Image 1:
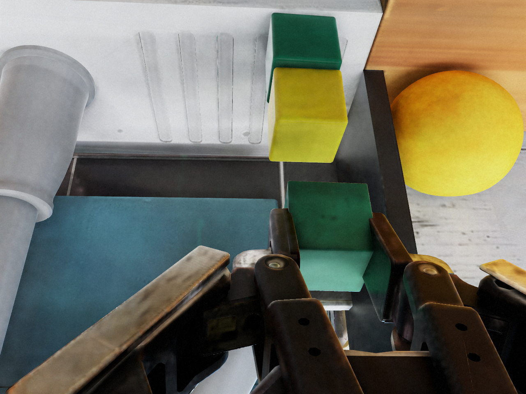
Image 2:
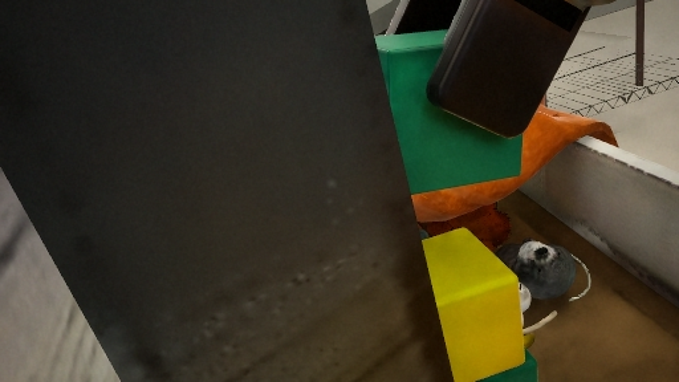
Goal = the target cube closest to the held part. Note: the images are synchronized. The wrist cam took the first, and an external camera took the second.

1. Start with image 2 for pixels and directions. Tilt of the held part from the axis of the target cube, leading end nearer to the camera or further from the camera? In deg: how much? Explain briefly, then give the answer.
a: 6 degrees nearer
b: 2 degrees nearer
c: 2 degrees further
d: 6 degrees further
If it were straight, the held part would be seen about 65° from end-on
It's seen about 71° from end-on
Its rear end leans 71 - 65 = 6° further from the camera, so its leading end points nearer to the camera
=> a
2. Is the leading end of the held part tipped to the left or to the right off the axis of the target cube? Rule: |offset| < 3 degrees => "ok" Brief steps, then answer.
Leading end at (430, 167)
20 mm back along its center line: (429, 81)
If it were straight, that would be at (417, 84)
The difference has a component of 13.0 px to the right
At about 4.67 px/mm, that's 13.0 / 4.67 = 2.8 mm
Its rear end leans asin(2.8 / 20) = 8° that way, so its leading end points to the left
=> Left
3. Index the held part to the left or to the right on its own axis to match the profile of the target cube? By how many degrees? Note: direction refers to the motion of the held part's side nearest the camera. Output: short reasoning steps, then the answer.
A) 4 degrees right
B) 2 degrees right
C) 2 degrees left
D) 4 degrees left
Across its leading end, its midline runs from (370, 177) to (486, 158)
Matched to the target cube, that would run from (370, 176) to (487, 158)
So it's rolled about 2° to the right
=> C
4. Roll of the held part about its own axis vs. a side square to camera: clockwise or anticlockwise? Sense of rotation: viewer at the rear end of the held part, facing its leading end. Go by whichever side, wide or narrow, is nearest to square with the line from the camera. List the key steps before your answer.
Across its leading end, its midline runs from (370, 177) to (486, 158)
Square to the camera, that would run from (368, 168) to (495, 166)
So it's rolled about 24° anticlockwise
=> Anticlockwise
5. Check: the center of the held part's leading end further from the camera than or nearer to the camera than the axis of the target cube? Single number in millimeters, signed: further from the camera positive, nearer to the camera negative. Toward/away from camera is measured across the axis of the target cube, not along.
-3.5
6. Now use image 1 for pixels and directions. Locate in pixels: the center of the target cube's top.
(306, 144)
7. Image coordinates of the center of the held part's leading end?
(321, 205)
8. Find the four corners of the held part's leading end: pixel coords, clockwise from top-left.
(287, 179), (367, 182), (351, 228), (281, 225)
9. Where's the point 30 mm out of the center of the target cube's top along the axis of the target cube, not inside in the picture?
(311, 207)
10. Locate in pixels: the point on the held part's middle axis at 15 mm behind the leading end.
(324, 237)
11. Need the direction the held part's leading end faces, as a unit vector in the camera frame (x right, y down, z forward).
[0.01, -0.78, 0.62]
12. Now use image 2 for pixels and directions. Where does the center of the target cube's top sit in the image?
(438, 263)
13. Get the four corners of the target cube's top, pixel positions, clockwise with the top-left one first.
(369, 254), (464, 223), (518, 274), (405, 314)
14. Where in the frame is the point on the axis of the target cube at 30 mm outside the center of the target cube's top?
(420, 160)
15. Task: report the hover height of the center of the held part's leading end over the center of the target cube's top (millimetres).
29.5
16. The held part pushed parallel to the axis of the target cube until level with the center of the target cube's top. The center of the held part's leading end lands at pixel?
(447, 270)
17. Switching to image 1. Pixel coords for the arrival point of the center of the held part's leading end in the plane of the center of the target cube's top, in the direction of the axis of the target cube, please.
(315, 143)
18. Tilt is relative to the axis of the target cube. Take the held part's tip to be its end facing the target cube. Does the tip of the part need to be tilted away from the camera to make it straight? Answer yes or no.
no
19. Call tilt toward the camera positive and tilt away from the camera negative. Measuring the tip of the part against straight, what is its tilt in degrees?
-10°
